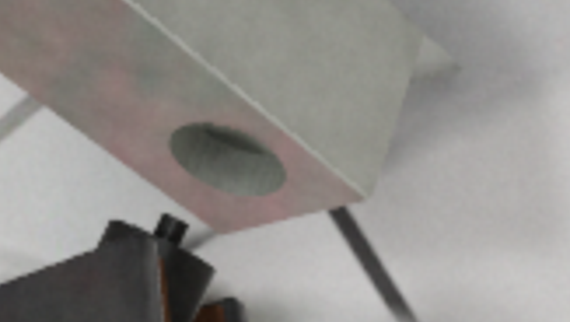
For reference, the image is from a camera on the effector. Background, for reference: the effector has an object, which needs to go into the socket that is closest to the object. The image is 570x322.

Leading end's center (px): (175, 219)
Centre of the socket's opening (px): (226, 161)
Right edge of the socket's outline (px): (284, 184)
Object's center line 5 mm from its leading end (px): (159, 252)
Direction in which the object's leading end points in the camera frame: [0.45, -0.89, 0.12]
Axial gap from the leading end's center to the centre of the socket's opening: 13 mm
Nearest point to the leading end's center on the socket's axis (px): (195, 236)
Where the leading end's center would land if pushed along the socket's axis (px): (207, 144)
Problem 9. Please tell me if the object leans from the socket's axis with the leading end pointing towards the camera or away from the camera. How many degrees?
17° towards
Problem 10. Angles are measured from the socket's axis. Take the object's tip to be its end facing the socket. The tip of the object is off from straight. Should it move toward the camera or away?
away
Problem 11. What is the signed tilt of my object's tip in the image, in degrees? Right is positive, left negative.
3°
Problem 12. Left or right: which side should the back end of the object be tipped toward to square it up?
Right
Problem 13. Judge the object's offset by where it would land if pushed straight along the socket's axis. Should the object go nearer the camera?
No
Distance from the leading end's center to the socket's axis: 4 mm
